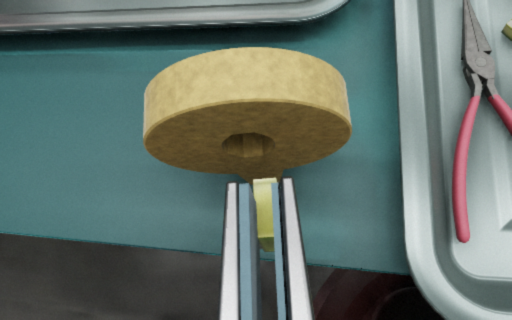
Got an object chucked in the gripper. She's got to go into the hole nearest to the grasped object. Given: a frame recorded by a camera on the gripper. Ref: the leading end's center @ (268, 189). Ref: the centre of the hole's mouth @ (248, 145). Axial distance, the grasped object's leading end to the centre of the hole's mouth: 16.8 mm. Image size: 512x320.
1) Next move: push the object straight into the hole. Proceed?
No. Tilt the object's back end 5 deg away from the viewer, pivoting on its leading end. Move the object 6.2 mm to the left and 2.5 mm toward the viewer. Then guide it straight in.
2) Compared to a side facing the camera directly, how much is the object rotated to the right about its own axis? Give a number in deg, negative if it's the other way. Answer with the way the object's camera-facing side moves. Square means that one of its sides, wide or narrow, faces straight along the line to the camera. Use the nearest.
-5
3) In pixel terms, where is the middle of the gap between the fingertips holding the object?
(263, 194)
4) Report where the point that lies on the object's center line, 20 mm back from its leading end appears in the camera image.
(271, 243)
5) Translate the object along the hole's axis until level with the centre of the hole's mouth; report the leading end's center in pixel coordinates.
(265, 147)
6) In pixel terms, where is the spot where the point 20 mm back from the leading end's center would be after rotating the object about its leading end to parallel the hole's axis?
(272, 244)
